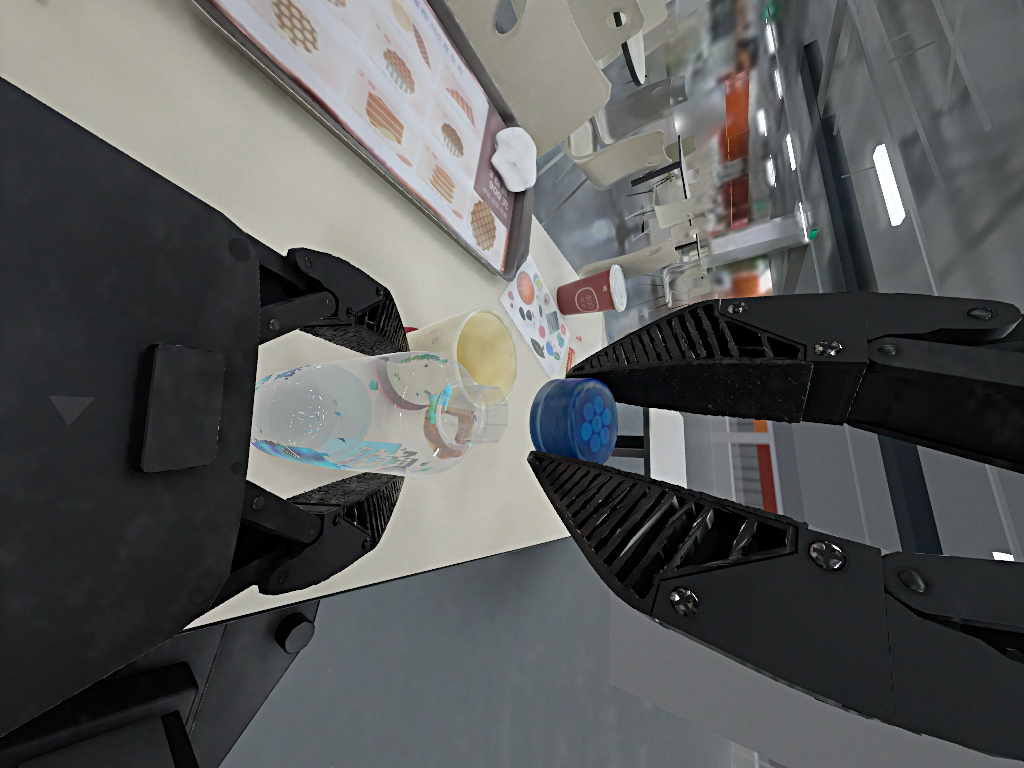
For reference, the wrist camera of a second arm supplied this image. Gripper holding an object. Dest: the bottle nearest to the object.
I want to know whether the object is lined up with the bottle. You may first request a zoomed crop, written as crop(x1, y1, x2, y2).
crop(450, 330, 660, 540)
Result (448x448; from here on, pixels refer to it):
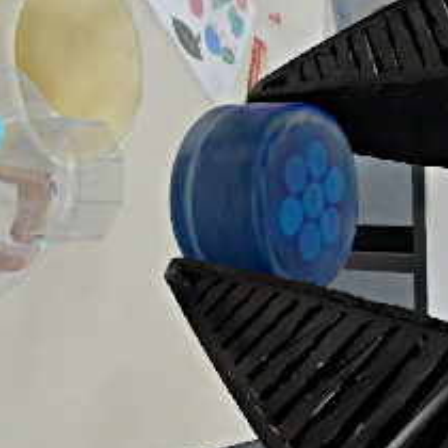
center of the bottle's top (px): (88,179)
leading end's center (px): (230,194)
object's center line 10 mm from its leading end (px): (278,197)
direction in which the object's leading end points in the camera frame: [-0.67, 0.04, 0.74]
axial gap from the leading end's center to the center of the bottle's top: 0.029 m
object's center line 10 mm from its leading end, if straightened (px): (285,195)
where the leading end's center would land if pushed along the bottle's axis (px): (98,192)

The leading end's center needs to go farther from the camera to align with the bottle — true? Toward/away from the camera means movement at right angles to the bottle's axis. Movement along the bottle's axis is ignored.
no

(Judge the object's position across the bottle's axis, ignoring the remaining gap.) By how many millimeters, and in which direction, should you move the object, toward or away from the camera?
3 mm toward the camera

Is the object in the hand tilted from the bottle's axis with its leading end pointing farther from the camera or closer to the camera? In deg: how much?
12 deg farther

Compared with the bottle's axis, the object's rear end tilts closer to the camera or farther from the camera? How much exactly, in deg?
12 deg closer

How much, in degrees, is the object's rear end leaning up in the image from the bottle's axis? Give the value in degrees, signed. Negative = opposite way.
-2

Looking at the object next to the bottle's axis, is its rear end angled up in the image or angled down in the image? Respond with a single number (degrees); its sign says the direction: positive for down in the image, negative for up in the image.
2
